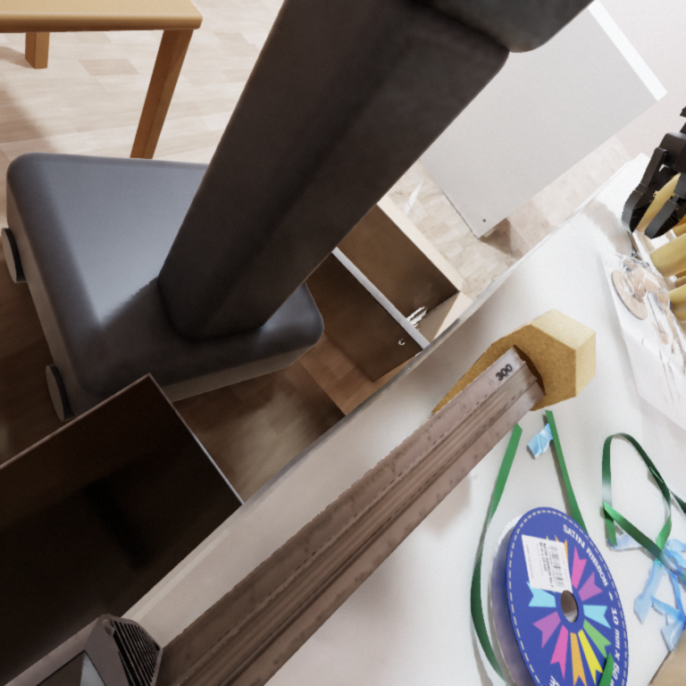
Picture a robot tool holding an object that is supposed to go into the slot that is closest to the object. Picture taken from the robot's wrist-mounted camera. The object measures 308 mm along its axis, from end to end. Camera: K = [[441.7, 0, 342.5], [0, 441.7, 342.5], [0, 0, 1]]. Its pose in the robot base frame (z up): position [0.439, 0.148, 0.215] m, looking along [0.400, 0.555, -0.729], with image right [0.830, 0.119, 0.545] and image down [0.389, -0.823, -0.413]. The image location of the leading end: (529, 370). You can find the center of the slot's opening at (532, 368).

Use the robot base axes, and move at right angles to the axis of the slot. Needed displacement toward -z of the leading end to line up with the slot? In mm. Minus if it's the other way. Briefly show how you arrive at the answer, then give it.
Move to the right ≈ -0.1 mm, along [0.46, -0.48, 0.74]
Move toward the bottom of the picture ≈ 0.5 mm, along [0.52, -0.54, -0.67]
z: -0.1 × 0.74 + 0.5 × -0.67 = -0.4 mm
Answer: +0.4

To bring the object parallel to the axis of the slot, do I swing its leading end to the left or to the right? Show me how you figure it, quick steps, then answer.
Leading end at (529, 370)
50 mm back along its center line: (478, 419)
If it were straight, that would be at (488, 404)
The difference has a component of 9.3 px to the left
At about 2.02 px/mm, that's 9.3 / 2.02 = 4.6 mm
Its back end leans asin(4.6 / 50) = 5° that way, so its leading end points to the right
Answer: left

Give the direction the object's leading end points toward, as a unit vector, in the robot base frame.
[0.63, 0.74, 0.21]

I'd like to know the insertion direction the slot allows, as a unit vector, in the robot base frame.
[0.72, 0.69, 0.00]

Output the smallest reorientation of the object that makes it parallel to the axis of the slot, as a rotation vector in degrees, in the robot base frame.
[-9, 9, -6]

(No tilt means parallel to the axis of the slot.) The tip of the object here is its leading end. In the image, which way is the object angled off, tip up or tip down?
Tip up

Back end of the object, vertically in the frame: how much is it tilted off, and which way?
13°, down

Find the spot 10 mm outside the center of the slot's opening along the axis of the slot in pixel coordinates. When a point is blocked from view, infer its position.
(524, 374)

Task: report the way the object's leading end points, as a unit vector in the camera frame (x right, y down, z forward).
[0.73, -0.46, 0.51]

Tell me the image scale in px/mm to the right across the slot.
1.8

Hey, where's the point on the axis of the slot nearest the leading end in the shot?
(528, 371)

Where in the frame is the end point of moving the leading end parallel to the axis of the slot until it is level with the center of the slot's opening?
(532, 368)

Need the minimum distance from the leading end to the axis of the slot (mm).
0.5
